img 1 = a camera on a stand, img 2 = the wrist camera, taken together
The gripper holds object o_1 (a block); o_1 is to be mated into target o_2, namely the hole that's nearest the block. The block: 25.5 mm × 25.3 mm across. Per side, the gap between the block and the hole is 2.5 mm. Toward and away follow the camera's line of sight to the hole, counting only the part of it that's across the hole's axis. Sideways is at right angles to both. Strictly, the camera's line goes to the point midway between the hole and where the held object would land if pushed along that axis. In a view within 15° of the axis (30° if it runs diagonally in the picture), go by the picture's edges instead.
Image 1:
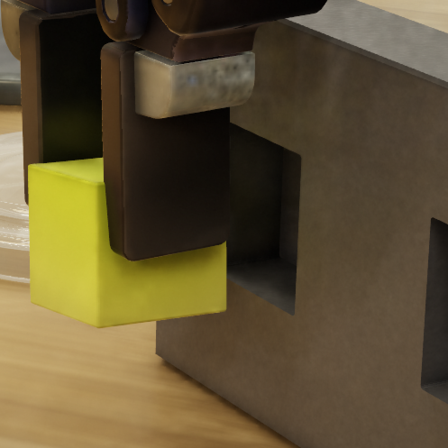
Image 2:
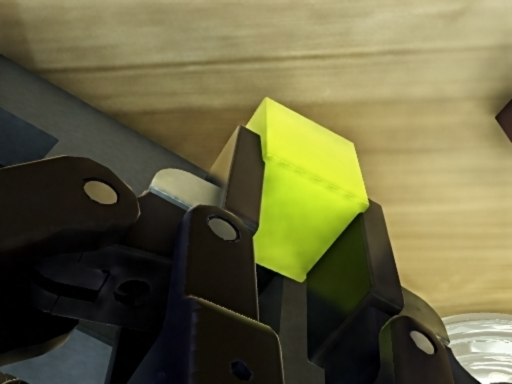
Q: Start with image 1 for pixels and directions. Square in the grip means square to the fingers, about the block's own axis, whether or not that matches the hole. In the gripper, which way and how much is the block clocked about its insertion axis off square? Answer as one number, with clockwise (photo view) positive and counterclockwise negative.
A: -6.3°
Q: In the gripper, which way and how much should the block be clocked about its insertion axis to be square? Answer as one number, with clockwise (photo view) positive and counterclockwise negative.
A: 6.3°
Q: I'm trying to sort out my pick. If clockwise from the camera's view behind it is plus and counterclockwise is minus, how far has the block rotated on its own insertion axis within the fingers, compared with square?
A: -6.3°
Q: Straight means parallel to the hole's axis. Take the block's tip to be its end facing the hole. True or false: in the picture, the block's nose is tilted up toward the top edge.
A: False
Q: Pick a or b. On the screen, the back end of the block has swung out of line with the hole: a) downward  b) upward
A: b
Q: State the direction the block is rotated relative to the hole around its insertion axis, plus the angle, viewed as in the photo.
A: counterclockwise, 7.4°
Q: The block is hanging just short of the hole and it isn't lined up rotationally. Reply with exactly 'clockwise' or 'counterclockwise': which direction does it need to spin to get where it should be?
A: clockwise
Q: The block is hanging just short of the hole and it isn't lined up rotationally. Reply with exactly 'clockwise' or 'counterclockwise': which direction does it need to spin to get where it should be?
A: clockwise
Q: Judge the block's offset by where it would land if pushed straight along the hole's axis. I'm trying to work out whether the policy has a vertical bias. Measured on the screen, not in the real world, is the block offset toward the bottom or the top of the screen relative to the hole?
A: Bottom
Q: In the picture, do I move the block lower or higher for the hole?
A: Move it higher in the picture.
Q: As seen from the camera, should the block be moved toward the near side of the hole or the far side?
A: far
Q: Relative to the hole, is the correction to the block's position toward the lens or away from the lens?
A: Away from the lens
